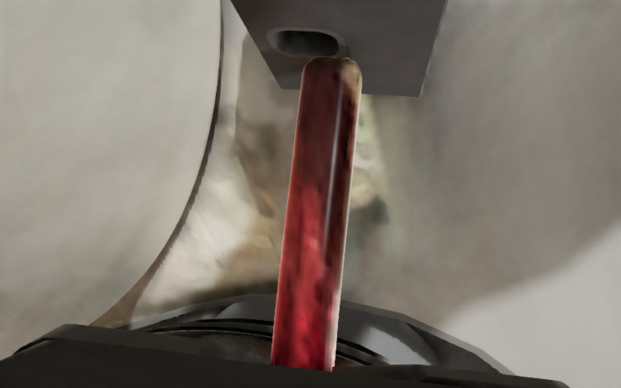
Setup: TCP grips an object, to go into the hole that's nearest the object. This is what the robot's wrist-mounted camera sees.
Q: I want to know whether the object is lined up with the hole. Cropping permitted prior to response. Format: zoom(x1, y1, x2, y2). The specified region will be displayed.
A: zoom(180, 0, 450, 270)
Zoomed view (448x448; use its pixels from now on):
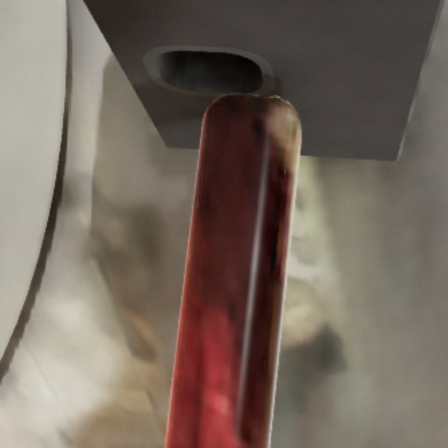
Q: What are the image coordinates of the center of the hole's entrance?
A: (209, 73)
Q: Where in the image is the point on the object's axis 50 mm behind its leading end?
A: (222, 419)
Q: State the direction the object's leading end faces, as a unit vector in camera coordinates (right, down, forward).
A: [0.10, -0.99, 0.09]
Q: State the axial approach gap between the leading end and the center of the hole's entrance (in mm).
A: 3 mm
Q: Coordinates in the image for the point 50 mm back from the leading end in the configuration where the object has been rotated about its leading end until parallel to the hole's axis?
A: (220, 419)
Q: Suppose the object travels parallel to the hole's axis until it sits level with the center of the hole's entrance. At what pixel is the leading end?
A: (257, 83)
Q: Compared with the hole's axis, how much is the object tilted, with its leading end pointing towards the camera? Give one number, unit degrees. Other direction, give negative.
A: 1.1
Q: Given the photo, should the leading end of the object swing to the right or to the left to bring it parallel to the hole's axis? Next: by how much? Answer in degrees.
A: right, 0.4°
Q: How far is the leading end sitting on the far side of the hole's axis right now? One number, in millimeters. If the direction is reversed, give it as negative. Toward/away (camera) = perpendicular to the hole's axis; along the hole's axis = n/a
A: 2
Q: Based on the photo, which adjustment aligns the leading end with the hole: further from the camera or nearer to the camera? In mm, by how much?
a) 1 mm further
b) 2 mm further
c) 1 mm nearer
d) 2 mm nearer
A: d
